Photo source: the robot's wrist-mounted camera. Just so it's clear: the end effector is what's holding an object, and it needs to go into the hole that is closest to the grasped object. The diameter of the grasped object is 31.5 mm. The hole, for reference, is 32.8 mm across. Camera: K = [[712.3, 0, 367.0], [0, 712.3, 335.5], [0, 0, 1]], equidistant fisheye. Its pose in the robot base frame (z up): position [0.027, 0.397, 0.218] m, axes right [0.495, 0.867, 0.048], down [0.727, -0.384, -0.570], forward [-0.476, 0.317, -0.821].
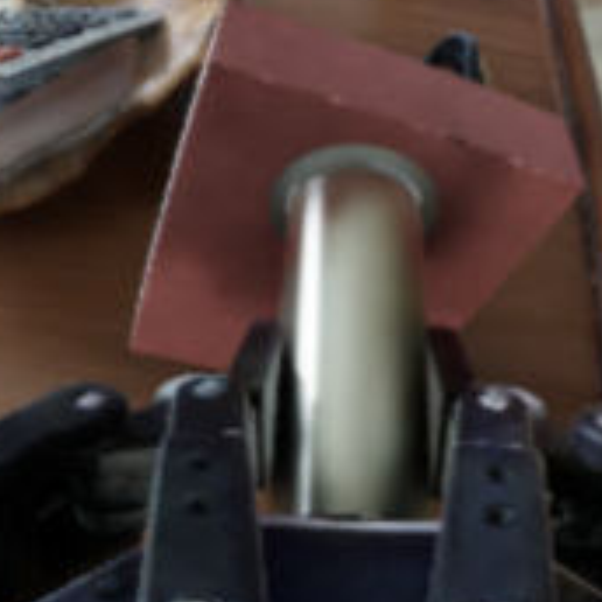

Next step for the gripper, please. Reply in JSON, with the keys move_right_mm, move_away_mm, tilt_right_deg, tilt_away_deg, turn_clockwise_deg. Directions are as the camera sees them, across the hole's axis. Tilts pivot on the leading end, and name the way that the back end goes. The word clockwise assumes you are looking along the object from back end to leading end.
{"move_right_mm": -0.3, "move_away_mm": 0.2, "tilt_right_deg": 1, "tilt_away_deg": -4, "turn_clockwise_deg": 0}

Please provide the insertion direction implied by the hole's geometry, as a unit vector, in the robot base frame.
[-0.87, 0.48, 0.00]

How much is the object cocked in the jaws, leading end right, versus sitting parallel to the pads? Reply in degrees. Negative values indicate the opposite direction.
-1

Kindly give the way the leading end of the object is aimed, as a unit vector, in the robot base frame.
[-0.87, 0.49, 0.07]

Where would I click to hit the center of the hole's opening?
(353, 209)

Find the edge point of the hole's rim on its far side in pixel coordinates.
(353, 254)

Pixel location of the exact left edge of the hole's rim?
(285, 210)

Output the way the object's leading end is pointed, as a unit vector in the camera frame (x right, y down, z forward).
[0.00, -0.86, 0.51]

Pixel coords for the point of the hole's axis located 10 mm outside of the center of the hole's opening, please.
(353, 239)

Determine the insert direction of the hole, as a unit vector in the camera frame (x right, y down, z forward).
[-0.01, -0.82, 0.57]

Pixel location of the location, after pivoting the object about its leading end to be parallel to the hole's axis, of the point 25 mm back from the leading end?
(354, 296)

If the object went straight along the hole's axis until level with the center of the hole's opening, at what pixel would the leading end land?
(354, 208)

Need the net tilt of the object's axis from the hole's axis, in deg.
4
